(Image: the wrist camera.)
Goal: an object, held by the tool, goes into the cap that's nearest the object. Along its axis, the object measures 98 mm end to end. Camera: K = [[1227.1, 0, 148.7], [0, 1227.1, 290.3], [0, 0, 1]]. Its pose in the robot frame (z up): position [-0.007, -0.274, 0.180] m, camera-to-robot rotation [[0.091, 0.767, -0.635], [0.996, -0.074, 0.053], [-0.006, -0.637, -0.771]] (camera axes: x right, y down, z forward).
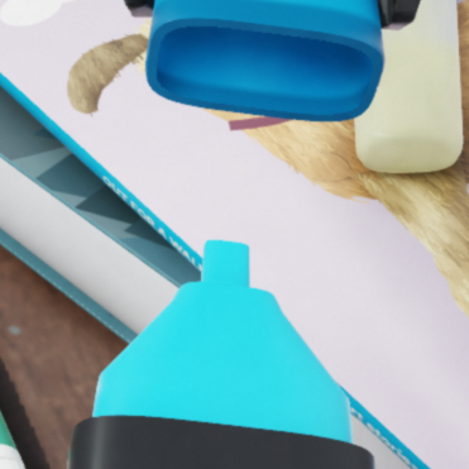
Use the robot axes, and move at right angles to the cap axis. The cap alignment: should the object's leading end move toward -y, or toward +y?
+y

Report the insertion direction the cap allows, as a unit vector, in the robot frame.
[-0.99, 0.16, 0.02]

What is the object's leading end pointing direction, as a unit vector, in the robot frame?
[-0.99, 0.15, 0.06]

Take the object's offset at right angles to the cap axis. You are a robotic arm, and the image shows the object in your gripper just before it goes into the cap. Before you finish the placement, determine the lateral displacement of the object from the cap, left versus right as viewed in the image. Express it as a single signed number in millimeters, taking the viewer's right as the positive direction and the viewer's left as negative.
-3.4 mm

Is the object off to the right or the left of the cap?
It's off to the left.

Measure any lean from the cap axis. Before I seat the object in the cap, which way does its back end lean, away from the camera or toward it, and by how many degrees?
Away from the camera, by 2 degrees.

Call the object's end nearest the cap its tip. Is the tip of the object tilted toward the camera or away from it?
toward
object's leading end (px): (226, 241)
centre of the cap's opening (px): (263, 71)
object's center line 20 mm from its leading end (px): (221, 410)
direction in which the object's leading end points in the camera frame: [0.06, -0.80, 0.59]
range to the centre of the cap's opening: 14.3 cm
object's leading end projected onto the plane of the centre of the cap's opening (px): (233, 74)
